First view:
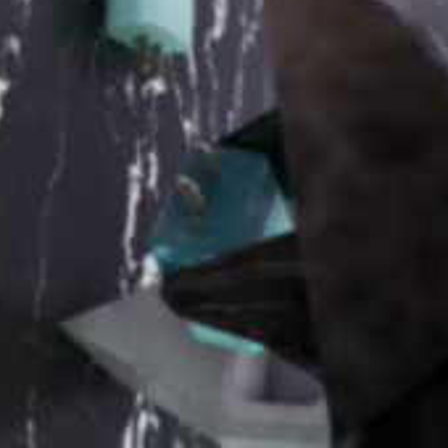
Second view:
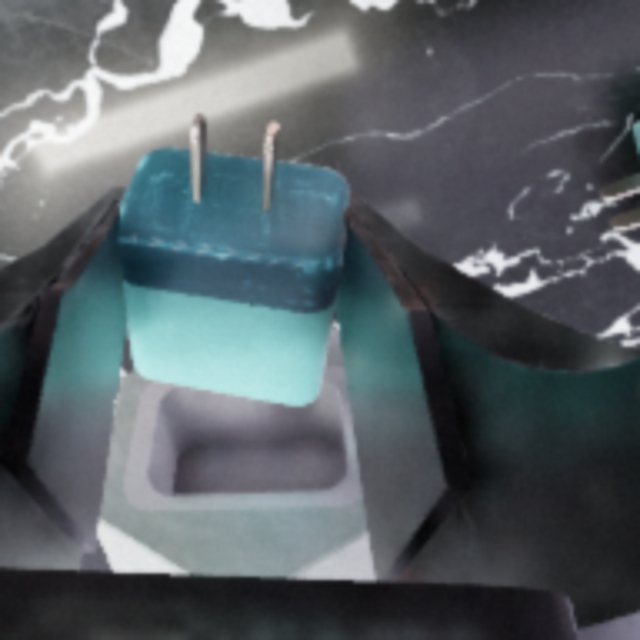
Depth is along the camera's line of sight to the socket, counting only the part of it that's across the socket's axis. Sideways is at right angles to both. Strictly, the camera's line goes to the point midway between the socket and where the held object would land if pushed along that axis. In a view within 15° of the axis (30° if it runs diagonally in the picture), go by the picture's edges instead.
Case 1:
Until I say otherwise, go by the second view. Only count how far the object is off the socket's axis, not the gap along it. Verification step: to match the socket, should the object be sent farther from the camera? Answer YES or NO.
NO

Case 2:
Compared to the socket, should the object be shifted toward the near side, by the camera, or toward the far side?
Toward the near side, 2.3 mm.

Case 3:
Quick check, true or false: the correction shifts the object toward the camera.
True

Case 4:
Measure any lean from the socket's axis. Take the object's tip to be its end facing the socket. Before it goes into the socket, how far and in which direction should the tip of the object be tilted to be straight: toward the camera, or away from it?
7.7° toward the camera

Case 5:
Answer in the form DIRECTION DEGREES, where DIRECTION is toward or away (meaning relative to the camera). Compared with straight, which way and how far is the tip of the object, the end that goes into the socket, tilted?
away 7.7

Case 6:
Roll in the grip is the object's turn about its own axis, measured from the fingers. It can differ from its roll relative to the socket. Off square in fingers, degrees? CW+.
+10.5°

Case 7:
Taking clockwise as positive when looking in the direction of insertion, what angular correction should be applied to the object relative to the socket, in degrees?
-8.6°

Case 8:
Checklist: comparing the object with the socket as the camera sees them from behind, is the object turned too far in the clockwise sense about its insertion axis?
Yes

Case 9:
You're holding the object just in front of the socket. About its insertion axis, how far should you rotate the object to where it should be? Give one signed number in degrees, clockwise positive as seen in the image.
-8.6°

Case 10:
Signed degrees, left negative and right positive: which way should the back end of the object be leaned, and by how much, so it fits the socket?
-7.5°
